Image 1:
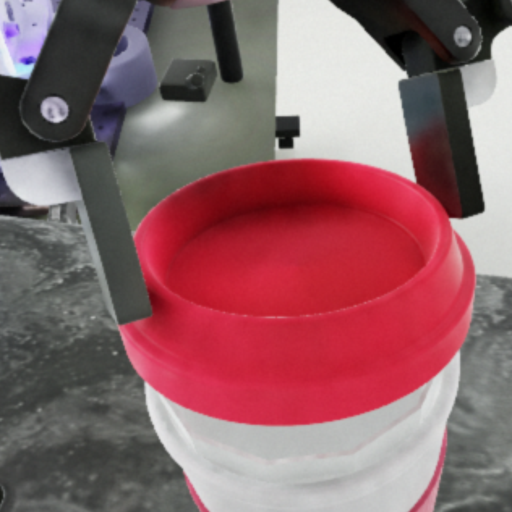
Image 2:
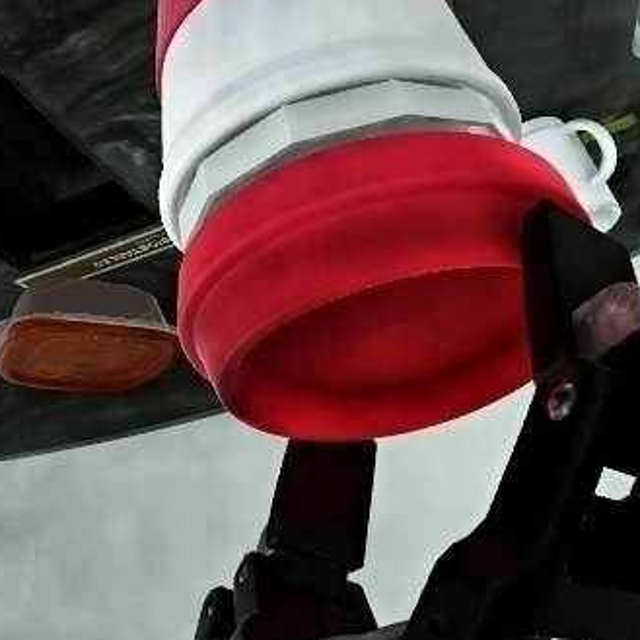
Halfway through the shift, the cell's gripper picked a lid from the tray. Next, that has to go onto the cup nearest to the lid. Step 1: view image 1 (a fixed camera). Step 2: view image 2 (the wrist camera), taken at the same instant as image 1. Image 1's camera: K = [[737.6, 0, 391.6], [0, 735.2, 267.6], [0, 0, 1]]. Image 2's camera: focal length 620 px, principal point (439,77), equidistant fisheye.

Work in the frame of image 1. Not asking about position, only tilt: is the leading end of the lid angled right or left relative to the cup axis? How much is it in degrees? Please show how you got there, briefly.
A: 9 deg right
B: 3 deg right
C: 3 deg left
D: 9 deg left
Leading end at (300,300)
20 mm back along its center line: (295,236)
If it were straight, that would be at (293,247)
The difference has a component of 3.9 px right
At about 4.08 px/mm, that's 3.9 / 4.08 = 1.0 mm
Its back end leans asin(1.0 / 20) = 3° that way, so its leading end points left
Final answer: C

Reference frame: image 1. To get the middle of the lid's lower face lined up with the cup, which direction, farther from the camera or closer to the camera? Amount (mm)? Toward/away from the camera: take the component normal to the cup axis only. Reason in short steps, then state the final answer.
Image 1: leading end at (300,300), cup at (301,333)
Image 2: leading end at (386,281), cup at (360,227)
Let g be the gap along the axis, d the offset away from image 1's camera, and s the offset to the right in image 1
s ≈ 1.2 mm
In image 1 it looks 8.6 mm out along the axis: 0.63 g + 0.77 d = 8.6
In image 2 it looks 13.1 mm out along the axis: 0.9 g - 0.39 d - 0.21 s = 13.1
Solving: g = 14.5 mm, d = -0.7 mm
Final answer: 0.7 mm farther

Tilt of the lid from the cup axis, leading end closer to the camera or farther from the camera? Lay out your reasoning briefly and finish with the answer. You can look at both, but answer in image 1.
Leading end at (300,300)
20 mm back along its center line: (295,236)
If it were straight, that would be at (293,247)
The difference has a component of 11.1 px farther from the camera
At about 2.78 px/mm, that's 11.1 / 2.78 = 4.0 mm
Its back end leans asin(4.0 / 20) = 12° that way, so its leading end points closer to the camera
Final answer: closer
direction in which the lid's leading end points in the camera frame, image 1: [0.00, 0.83, 0.56]
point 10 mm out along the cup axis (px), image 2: (373,265)
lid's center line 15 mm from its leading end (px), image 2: (403,338)
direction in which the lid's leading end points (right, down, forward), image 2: [-0.28, -0.60, 0.74]
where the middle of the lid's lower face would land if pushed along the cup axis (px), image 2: (366,225)
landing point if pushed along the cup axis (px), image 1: (305,335)

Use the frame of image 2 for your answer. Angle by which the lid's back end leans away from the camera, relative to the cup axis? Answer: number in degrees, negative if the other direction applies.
-11

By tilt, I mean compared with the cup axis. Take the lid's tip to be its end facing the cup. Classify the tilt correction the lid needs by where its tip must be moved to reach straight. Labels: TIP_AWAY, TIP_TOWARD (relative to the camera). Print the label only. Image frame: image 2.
TIP_TOWARD
